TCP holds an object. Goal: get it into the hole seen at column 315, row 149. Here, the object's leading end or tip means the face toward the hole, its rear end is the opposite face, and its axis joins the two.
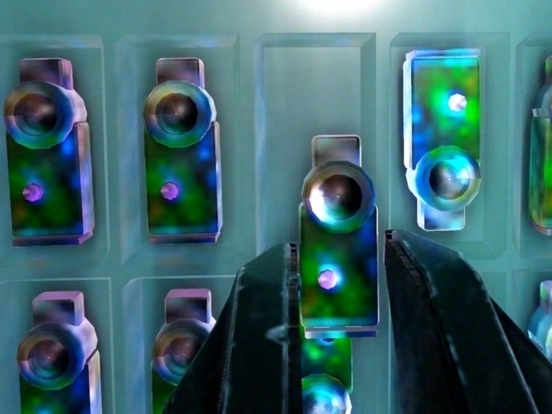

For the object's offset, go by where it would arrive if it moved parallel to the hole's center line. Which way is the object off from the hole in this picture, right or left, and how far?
Right, 3.5 mm
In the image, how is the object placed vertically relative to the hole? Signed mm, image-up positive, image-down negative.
-13.9 mm
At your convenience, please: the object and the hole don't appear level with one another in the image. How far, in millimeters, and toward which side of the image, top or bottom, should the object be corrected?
Toward the top, 13.9 mm
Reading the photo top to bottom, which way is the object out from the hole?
Toward the bottom
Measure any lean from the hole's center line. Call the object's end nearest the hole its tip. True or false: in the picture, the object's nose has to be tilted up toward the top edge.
True
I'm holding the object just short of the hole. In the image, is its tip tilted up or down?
Down
